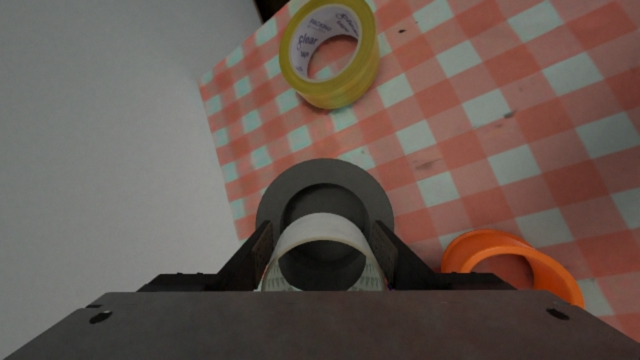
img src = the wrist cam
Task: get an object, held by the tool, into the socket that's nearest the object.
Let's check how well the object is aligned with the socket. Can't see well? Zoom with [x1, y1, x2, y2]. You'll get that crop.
[260, 110, 510, 360]
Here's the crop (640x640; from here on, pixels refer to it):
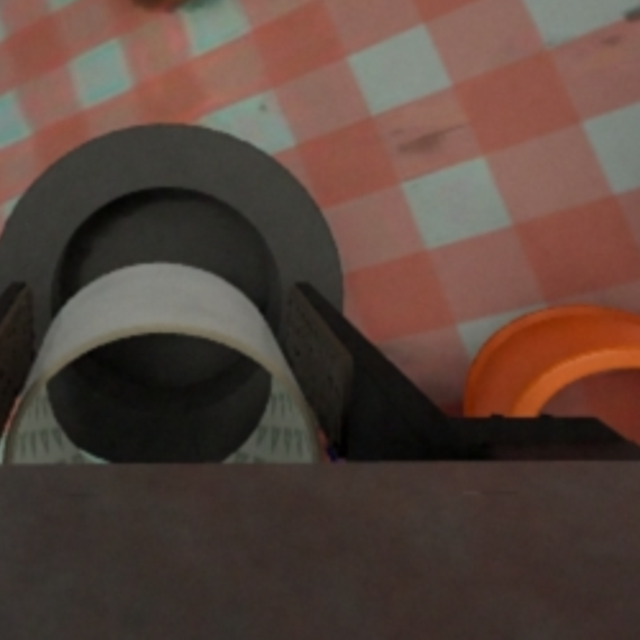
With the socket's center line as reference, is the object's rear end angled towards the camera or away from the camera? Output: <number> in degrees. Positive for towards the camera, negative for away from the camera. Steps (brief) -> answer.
Leading end at (159, 378)
30 mm back along its center line: (161, 436)
If it were straight, that would be at (161, 428)
The difference has a component of 9.0 px away from the camera
At about 3.45 px/mm, that's 9.0 / 3.45 = 2.6 mm
Its rear end leans asin(2.6 / 30) = 5° that way, so its leading end points towards the camera
Answer: -5
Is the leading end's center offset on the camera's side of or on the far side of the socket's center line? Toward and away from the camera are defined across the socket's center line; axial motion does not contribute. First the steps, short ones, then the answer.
Leading end at (159, 378), socket at (166, 302)
Gap along the axis ≈ 16.7 mm
Pushed straight in, it lands at (158, 357)
Its miss has a component of 54.9 px away from the camera
Scale that way ≈ 2.68 px/mm
Offset = 54.9 / 2.68 = 20.5 mm
Answer: far side
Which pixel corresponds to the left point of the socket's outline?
(50, 309)
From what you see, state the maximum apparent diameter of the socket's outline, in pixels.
232 px
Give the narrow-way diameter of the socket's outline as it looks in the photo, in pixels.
225 px
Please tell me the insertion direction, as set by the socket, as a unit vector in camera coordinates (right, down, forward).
[-0.01, -0.08, 1.00]
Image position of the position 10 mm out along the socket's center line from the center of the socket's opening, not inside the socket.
(167, 311)
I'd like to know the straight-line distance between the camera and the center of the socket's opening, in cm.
19.8 cm
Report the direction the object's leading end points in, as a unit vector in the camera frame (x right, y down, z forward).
[-0.01, -0.17, 0.99]
